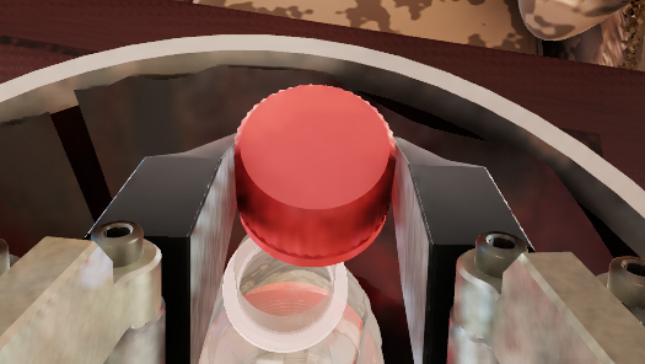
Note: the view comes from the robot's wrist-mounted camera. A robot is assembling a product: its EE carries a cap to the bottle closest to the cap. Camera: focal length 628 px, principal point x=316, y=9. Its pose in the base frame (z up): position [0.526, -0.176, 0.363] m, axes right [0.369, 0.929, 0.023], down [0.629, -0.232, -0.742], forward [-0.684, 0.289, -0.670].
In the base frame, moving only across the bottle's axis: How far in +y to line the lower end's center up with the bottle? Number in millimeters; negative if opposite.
-4.2

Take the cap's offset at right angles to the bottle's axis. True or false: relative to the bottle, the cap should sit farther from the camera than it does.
True

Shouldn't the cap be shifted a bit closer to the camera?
No

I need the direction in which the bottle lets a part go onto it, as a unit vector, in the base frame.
[0.00, 0.00, -1.00]

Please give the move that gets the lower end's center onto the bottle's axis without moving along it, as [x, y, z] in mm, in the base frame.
[-6.1, -4.2, 0.0]

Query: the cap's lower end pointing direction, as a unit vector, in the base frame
[-0.01, 0.00, -1.00]

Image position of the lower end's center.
x=312, y=193

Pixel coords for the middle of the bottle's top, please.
x=285, y=283

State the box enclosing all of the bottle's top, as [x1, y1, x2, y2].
[222, 225, 348, 349]

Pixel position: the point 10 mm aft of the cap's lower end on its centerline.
x=314, y=165

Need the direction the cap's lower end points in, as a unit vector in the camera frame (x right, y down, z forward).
[-0.03, 0.74, 0.67]

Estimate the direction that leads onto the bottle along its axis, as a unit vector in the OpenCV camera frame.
[-0.02, 0.74, 0.67]

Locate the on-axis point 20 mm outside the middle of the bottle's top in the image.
x=284, y=245

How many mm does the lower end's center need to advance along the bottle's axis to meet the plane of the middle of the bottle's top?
49.2 mm

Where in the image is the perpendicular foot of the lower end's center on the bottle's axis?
x=282, y=175

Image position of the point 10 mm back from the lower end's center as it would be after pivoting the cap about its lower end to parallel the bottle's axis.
x=313, y=165

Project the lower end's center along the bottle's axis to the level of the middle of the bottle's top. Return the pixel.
x=309, y=299

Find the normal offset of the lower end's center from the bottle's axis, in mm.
7.4
